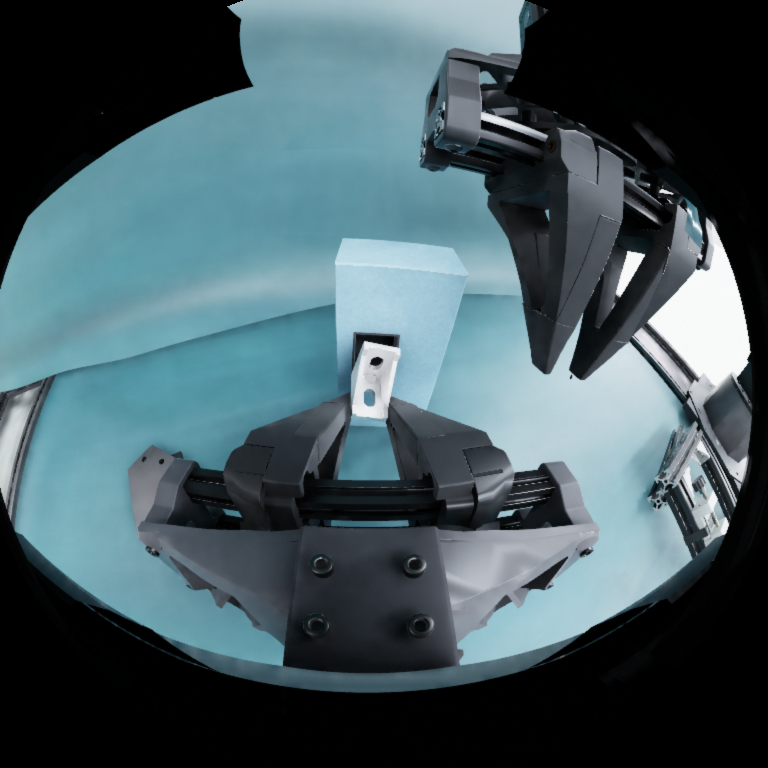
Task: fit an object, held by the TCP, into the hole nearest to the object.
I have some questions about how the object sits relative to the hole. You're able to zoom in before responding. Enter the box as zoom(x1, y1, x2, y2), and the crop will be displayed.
zoom(280, 280, 440, 440)
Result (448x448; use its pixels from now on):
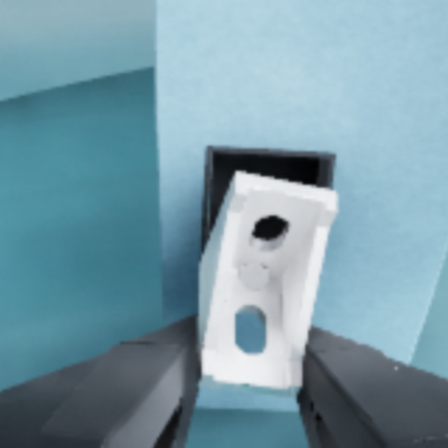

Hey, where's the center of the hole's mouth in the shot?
(265, 216)

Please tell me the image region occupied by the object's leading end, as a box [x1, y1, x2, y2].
[200, 170, 340, 276]

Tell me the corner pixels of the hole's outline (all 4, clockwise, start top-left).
(207, 151), (333, 158), (315, 273), (205, 268)

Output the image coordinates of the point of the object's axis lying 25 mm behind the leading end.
(265, 342)

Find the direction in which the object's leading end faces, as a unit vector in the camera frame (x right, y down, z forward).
[-0.02, -0.83, 0.56]

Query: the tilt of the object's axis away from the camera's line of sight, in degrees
51°

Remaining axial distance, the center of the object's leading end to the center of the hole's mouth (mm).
5.9 mm

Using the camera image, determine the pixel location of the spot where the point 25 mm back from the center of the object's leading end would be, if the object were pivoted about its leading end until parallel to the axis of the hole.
(265, 331)

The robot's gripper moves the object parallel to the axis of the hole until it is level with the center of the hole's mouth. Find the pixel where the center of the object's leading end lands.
(266, 207)

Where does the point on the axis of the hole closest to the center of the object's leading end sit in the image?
(264, 238)

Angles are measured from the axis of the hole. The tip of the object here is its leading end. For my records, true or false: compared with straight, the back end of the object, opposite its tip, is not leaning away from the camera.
False

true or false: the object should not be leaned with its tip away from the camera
false

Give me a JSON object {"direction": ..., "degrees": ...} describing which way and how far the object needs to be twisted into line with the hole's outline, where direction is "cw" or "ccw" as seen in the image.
{"direction": "ccw", "degrees": 11}

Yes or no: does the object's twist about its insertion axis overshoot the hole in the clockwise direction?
Yes

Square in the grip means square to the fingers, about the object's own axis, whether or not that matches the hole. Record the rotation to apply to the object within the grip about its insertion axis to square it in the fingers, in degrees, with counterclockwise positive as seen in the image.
+14°

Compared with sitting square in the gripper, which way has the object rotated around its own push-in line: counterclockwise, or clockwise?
It has rotated clockwise, by 14 degrees.

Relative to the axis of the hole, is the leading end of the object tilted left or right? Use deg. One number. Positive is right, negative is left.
0

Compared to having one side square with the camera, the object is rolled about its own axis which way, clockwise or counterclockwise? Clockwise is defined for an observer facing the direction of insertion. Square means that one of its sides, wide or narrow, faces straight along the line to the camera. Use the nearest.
clockwise

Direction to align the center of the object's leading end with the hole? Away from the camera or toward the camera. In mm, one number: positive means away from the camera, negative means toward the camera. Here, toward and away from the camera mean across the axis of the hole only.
2.6

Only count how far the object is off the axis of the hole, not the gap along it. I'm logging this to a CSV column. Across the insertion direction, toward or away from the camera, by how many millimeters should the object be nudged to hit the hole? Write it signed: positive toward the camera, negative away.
-2.6

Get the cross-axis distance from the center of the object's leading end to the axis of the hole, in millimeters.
2.6 mm
